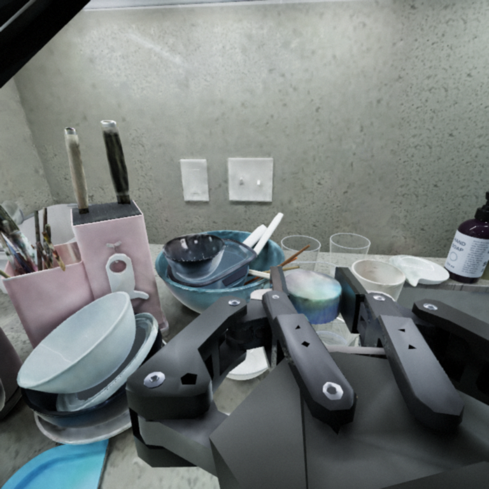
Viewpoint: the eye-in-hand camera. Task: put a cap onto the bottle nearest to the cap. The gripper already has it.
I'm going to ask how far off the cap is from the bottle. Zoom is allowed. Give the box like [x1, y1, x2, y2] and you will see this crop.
[220, 220, 400, 400]
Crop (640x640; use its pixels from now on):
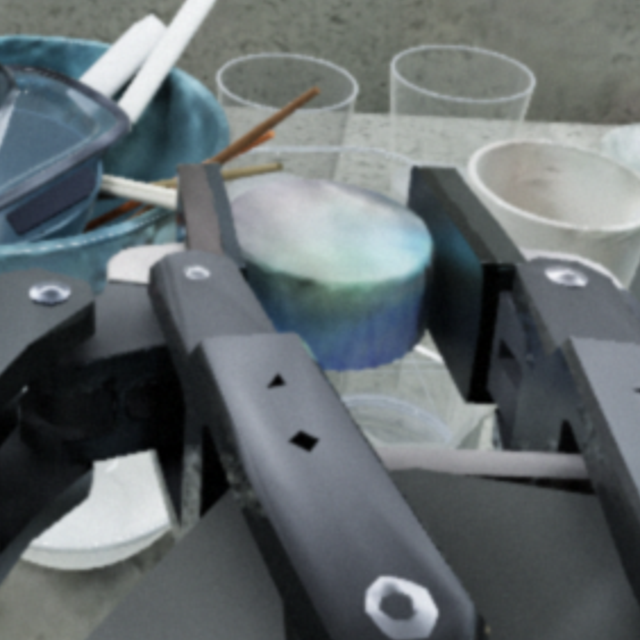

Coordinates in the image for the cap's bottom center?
[318, 305]

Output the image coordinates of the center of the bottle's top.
[396, 390]

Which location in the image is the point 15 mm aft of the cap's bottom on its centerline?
[327, 226]

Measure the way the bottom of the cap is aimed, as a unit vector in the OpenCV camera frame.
[0.00, 0.92, 0.38]

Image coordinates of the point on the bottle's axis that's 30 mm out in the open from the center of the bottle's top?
[421, 244]

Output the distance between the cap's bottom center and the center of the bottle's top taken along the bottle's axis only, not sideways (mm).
17.1 mm

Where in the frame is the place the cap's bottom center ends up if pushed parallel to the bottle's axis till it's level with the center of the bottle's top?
[309, 385]

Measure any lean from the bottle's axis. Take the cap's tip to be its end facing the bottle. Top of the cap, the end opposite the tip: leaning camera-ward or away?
Away

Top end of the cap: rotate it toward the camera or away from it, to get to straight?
Toward
